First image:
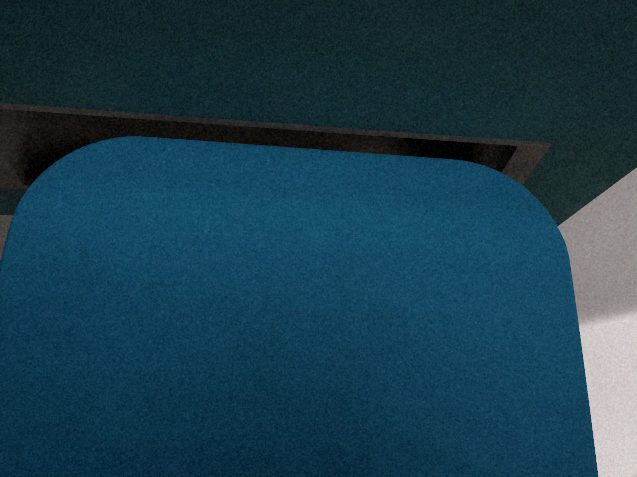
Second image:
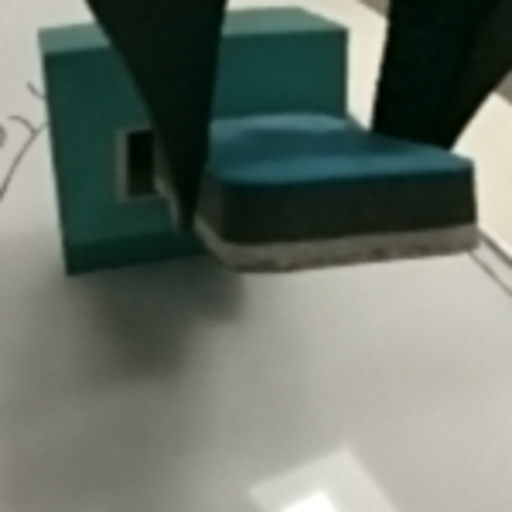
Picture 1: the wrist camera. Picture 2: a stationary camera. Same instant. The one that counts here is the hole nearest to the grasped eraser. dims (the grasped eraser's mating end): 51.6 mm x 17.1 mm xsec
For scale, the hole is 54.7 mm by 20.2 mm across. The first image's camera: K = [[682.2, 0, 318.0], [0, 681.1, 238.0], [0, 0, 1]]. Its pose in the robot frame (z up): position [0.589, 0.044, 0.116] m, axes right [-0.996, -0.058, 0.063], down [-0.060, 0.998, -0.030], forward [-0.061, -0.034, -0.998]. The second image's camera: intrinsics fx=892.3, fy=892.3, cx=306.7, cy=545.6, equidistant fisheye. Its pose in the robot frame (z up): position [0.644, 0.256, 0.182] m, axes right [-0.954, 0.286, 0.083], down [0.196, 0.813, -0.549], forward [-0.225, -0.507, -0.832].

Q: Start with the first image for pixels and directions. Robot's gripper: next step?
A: Swing the grasped eraser's tail end 9° to the far side, pivoting on its leading end. Move the grasped eraser 0.48 cm left and 0.23 cm to the far side. Then push it straight in.
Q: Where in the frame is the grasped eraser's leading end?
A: [296, 187]
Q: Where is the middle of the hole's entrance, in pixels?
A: [252, 168]
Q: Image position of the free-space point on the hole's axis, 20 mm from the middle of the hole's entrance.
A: [238, 354]
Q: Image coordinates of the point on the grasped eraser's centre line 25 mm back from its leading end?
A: [283, 431]
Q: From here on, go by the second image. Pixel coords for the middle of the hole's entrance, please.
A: [217, 154]
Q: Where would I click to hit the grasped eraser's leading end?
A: [235, 148]
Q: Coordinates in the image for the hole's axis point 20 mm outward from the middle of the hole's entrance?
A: [233, 174]
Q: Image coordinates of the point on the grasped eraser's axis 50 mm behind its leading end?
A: [281, 170]
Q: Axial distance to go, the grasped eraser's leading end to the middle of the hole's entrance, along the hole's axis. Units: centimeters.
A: 0.27 cm
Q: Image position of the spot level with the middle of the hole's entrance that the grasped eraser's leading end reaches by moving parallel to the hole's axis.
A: [233, 145]
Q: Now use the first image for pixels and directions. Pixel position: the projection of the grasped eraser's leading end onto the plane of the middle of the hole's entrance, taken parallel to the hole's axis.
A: [297, 163]
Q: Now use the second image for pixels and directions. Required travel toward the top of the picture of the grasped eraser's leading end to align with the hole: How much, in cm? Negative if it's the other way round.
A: -0.22
